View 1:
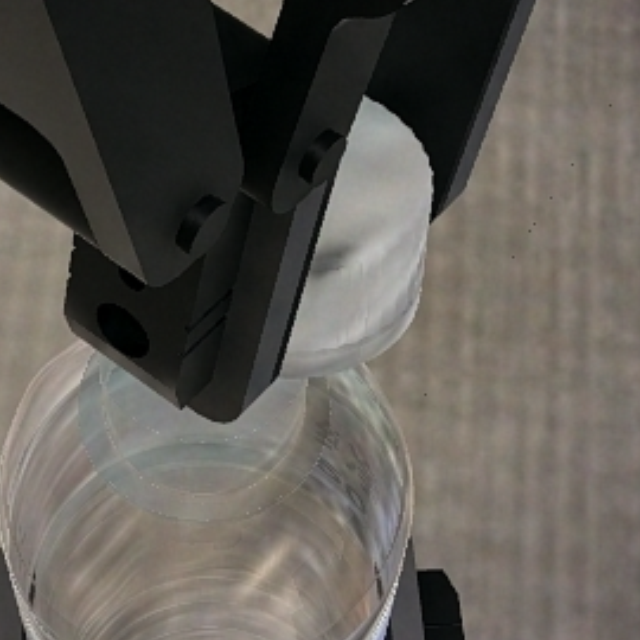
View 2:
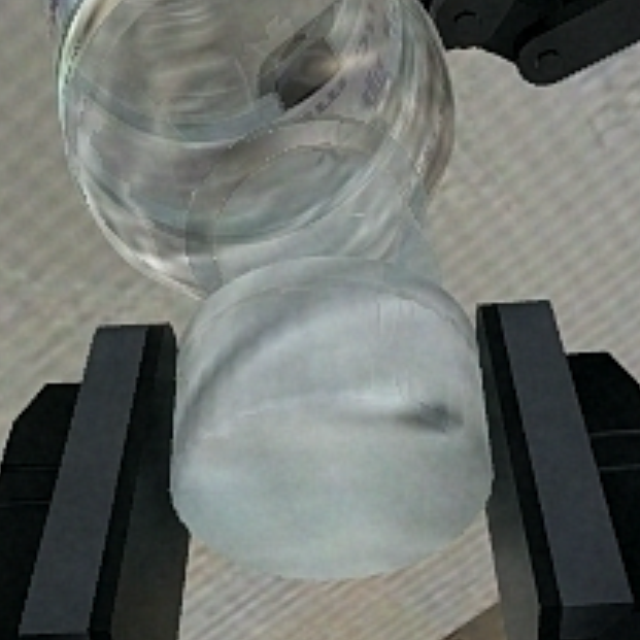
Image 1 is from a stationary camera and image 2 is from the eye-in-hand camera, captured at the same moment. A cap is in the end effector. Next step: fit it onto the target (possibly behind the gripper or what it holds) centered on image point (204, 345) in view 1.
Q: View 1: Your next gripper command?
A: Tilt the cap's tail end 15.3° closer to the camera, pivoting on its leading end. Move the cap 8.4 mm left. Then push it straight on.
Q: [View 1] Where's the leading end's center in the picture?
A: (281, 274)
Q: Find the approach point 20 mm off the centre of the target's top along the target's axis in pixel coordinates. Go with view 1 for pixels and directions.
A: (204, 262)
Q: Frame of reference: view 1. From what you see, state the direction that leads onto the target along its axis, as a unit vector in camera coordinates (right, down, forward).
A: [-0.04, 0.48, 0.88]
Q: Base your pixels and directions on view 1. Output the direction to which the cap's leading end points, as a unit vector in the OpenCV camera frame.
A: [-0.05, 0.69, 0.72]
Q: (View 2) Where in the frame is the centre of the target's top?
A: (341, 303)
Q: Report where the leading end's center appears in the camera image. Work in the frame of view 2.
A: (329, 364)
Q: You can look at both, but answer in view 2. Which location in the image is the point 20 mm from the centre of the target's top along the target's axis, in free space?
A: (389, 417)
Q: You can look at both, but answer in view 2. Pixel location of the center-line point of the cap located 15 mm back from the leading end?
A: (334, 488)
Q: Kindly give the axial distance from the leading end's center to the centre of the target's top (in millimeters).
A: 17.2 mm
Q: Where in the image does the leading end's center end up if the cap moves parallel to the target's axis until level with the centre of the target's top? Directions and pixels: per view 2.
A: (291, 267)
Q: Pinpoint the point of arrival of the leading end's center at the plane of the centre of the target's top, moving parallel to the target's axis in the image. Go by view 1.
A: (276, 345)
